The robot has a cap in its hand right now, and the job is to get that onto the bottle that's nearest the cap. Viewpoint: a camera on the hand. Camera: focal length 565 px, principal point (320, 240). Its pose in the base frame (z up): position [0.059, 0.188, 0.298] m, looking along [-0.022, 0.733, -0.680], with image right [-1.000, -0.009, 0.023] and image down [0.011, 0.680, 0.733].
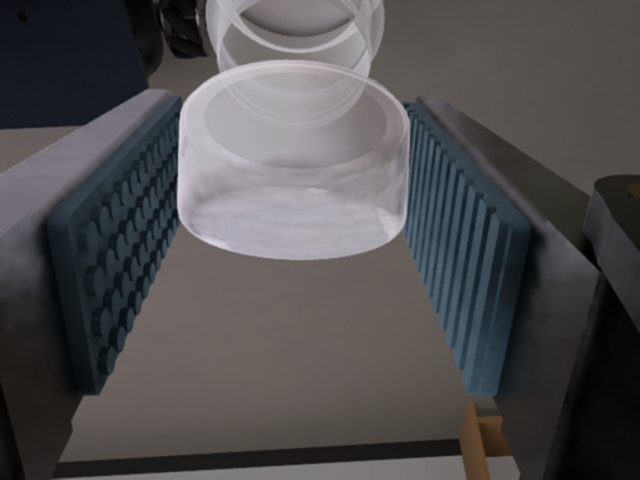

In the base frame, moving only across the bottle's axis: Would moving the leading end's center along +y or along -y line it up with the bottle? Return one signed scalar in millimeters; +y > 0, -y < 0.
0.1

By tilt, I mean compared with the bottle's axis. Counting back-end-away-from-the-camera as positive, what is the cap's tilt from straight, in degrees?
23 degrees

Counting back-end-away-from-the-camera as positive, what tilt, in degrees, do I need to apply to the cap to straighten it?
-23 degrees

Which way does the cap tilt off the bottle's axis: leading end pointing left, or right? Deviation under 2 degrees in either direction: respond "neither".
neither

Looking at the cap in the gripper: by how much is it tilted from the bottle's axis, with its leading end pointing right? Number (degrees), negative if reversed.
1

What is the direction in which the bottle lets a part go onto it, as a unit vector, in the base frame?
[0.00, 0.00, -1.00]

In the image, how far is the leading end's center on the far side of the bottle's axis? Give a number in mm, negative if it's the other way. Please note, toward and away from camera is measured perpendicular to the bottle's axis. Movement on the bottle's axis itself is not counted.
-0.1

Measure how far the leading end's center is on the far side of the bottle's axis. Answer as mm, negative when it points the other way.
-0.1

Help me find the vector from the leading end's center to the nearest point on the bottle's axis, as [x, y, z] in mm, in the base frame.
[0.5, 0.1, 0.0]
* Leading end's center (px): (295, 127)
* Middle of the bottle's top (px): (294, 61)
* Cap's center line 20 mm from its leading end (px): (292, 227)
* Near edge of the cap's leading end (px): (295, 55)
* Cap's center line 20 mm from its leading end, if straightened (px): (295, 201)
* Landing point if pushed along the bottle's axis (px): (296, 61)
